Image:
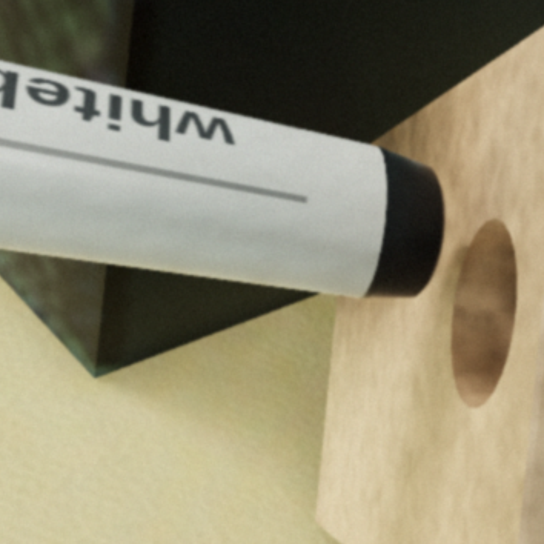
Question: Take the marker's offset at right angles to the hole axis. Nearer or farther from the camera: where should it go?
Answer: nearer

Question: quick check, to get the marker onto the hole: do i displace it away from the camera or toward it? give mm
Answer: toward the camera, 6.5 mm

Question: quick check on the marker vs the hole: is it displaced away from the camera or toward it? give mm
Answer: away from the camera, 6.5 mm

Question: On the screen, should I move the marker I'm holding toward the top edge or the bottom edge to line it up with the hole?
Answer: bottom

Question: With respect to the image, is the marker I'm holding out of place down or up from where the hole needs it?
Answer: up

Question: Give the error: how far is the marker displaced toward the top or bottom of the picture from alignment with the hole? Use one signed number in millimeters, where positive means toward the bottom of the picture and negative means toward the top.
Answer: -7.7 mm
